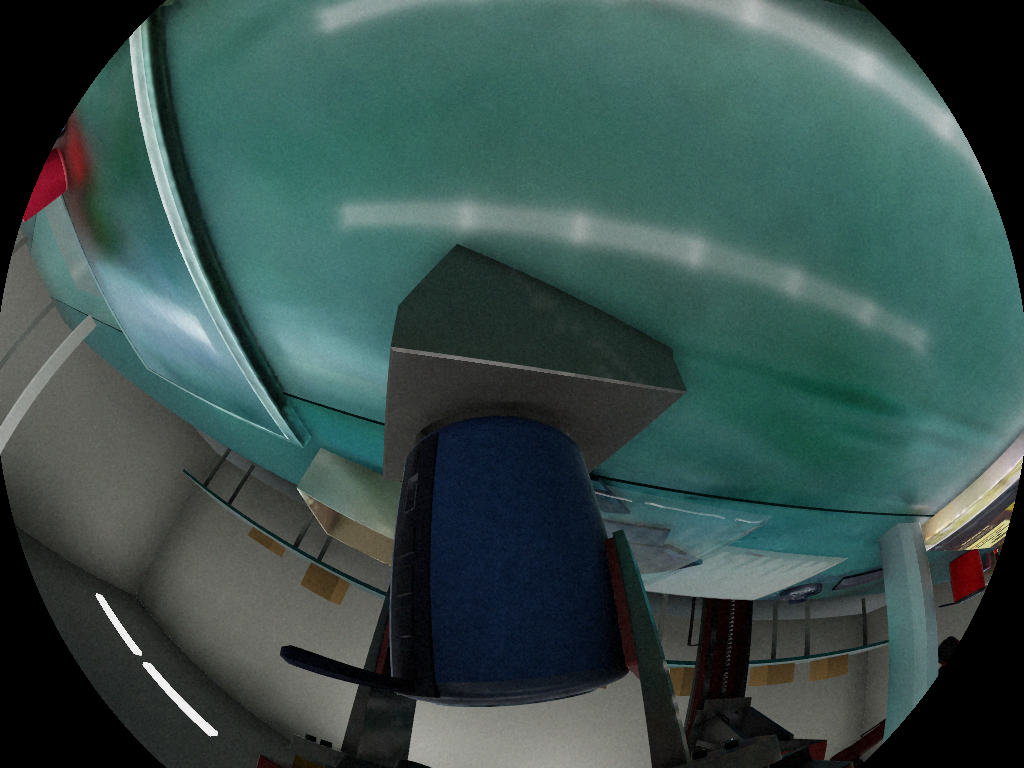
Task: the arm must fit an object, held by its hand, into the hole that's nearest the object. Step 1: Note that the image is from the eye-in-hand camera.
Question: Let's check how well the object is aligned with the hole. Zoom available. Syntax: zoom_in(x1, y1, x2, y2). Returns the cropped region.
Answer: zoom_in(180, 168, 780, 768)
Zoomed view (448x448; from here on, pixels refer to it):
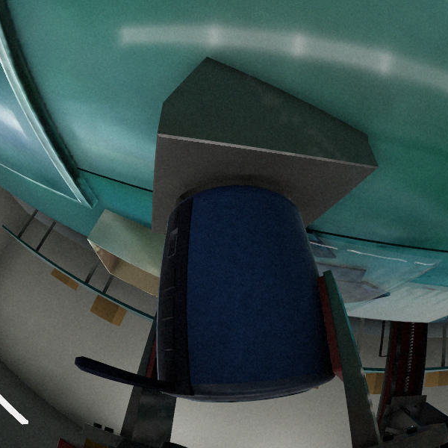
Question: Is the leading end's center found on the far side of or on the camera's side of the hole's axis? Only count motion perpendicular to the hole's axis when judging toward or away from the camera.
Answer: camera's side
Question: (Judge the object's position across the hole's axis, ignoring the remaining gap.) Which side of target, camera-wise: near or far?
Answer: Near.
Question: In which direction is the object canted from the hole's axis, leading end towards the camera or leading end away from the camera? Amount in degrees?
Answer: 12° away
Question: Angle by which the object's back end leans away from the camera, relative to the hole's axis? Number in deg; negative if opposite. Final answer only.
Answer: -12
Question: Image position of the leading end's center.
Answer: [234, 228]
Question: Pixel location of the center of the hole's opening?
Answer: [232, 210]
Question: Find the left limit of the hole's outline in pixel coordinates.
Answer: [174, 213]
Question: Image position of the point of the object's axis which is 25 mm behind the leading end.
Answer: [237, 268]
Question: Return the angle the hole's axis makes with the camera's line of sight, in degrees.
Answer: 65
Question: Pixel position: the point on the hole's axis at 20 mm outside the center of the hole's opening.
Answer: [234, 239]
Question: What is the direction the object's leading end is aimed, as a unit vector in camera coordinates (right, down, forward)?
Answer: [-0.09, -0.67, 0.74]
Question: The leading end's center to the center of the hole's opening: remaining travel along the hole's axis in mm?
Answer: 19.7 mm
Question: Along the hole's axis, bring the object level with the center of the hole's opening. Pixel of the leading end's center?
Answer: [232, 197]
